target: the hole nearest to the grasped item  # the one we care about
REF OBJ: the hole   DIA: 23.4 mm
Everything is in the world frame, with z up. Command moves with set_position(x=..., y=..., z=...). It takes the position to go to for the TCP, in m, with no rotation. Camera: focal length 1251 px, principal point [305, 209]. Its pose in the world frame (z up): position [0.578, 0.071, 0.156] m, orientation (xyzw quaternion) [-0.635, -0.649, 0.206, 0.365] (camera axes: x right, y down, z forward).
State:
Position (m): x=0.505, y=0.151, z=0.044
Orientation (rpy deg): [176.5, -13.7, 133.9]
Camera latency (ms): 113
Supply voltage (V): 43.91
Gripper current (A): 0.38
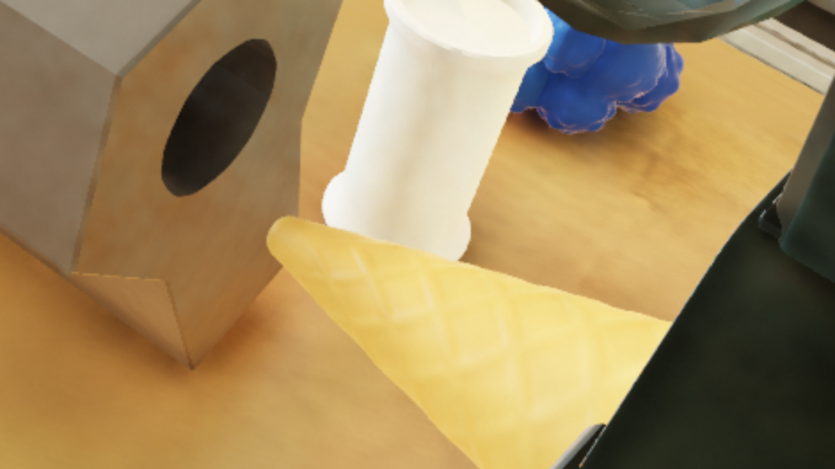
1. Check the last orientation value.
[176.5, -13.7, 133.9]

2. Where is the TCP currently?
x=0.505, y=0.151, z=0.044
